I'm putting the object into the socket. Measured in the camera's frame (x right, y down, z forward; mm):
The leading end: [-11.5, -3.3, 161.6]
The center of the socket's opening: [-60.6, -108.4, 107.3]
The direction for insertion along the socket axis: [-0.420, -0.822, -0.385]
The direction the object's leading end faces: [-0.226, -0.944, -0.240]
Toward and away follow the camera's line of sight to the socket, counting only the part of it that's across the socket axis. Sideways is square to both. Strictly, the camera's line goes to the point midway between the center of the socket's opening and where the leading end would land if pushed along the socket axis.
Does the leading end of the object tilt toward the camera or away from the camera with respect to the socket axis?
Away
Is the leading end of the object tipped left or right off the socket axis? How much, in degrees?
Right, 14 degrees
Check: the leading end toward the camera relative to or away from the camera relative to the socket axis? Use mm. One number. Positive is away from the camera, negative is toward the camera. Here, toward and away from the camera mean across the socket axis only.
6
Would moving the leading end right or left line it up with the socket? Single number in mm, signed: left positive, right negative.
-4
